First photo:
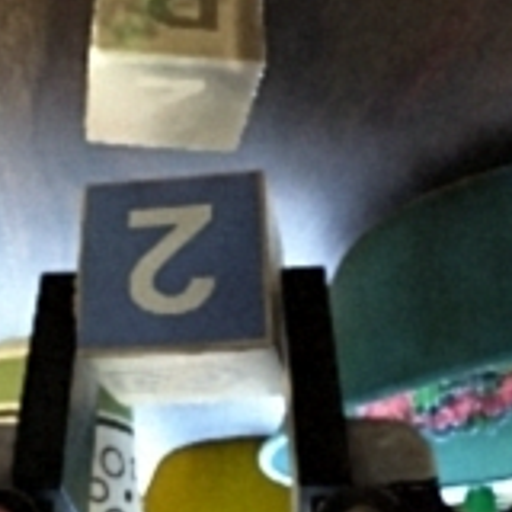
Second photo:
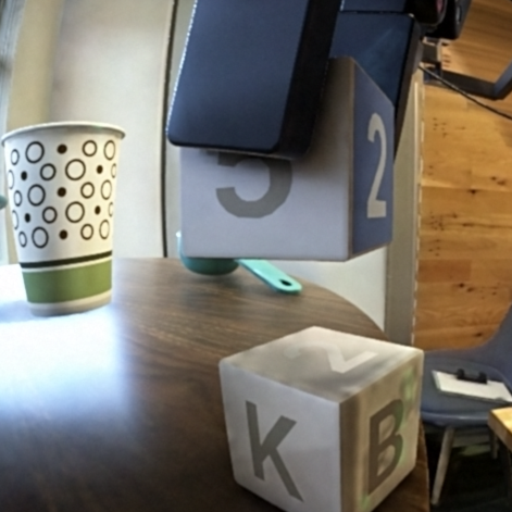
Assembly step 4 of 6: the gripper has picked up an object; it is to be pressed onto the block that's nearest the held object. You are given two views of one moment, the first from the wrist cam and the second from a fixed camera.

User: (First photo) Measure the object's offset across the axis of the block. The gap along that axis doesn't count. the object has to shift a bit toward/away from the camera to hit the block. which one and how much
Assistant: toward, 3.7 mm
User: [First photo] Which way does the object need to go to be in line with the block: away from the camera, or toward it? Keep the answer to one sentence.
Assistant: It needs to go toward the camera.
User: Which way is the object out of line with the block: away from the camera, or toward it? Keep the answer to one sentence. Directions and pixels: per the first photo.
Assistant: It is out of line away from the camera.
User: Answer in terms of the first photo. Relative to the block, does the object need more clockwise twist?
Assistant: Yes.
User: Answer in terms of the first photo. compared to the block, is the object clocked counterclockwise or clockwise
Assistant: counterclockwise
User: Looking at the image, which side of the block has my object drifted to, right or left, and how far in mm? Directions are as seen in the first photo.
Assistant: Right, 3.3 mm
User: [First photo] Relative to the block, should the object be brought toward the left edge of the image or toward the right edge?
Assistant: It should be brought toward the left edge.
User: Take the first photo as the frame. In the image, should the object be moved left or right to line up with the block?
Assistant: Left
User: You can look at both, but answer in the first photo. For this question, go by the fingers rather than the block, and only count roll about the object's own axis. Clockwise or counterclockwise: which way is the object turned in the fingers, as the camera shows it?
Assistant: counterclockwise
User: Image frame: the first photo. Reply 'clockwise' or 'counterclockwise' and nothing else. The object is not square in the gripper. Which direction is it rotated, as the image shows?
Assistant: counterclockwise
